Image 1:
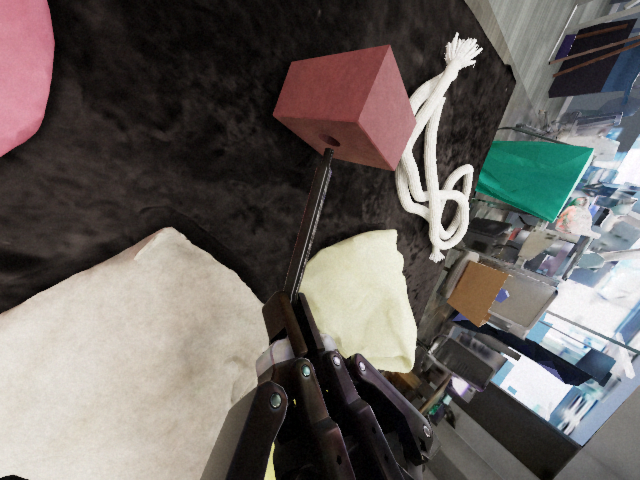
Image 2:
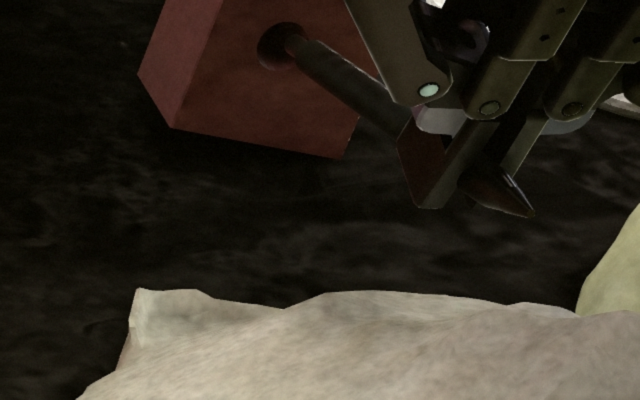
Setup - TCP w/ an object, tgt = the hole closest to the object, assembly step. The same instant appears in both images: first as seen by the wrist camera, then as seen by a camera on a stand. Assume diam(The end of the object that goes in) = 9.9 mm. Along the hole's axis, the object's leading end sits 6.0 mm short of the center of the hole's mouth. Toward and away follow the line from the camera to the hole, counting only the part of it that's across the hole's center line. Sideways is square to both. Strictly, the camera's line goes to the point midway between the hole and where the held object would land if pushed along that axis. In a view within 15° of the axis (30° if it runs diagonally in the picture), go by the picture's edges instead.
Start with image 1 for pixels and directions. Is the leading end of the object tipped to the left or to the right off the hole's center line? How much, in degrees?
7° left

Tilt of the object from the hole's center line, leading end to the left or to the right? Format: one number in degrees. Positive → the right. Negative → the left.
-7

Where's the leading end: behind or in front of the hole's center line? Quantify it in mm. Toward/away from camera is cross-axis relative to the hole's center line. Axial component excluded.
2.9 mm in front

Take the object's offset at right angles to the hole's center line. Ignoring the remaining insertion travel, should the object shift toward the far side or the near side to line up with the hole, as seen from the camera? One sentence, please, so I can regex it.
It should shift toward the far side.

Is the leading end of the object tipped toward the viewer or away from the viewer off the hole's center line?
Away
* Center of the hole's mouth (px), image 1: (329, 140)
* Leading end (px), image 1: (329, 150)
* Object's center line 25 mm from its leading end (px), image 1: (319, 188)
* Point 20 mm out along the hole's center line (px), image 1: (316, 170)
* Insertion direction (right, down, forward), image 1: [0.39, -0.91, -0.15]
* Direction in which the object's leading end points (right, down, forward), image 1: [0.26, -0.96, 0.01]
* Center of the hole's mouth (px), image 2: (282, 46)
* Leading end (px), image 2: (294, 44)
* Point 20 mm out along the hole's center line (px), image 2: (307, 79)
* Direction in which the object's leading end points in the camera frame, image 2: [-0.38, -0.32, 0.87]
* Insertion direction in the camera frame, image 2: [-0.35, -0.51, 0.79]
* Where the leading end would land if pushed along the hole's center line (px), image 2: (286, 34)
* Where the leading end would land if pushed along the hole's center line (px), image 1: (333, 140)

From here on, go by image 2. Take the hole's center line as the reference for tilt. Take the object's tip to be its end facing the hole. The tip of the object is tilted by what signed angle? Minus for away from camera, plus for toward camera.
-9°

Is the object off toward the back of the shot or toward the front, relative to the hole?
Toward the front
